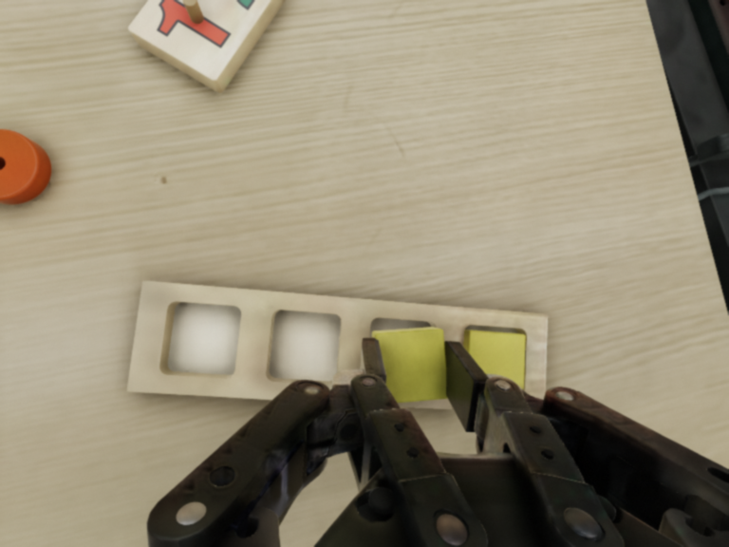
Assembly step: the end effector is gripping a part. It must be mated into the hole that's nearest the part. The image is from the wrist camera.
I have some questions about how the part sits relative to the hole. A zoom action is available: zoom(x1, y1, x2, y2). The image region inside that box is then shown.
zoom(320, 290, 450, 420)
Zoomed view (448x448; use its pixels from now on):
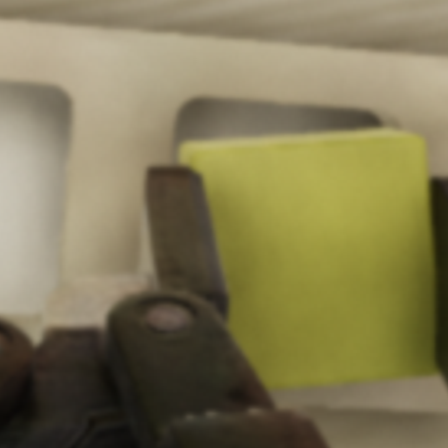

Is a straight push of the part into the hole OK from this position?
No. Turn the part 8.3° clockwise, as seen from its tail end. Then guide it straight in.

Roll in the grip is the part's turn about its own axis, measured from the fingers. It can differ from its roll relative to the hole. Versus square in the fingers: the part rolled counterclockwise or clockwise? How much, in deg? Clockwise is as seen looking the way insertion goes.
counterclockwise, 5.8°

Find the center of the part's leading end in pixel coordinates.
(292, 244)

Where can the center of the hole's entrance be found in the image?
(282, 222)

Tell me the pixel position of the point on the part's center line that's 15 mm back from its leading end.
(316, 262)

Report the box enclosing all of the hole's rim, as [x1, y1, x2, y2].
[157, 93, 403, 350]

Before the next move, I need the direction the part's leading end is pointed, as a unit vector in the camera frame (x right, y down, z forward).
[-0.09, 0.09, 0.99]

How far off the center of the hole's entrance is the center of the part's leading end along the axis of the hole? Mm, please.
Can't tell exactly from nearly end-on: about 7 to 28 mm. A side view would help.

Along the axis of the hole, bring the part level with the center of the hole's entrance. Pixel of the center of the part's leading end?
(271, 230)

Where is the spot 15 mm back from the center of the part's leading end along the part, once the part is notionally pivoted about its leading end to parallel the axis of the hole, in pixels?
(318, 261)

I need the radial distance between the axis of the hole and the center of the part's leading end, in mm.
2.1 mm
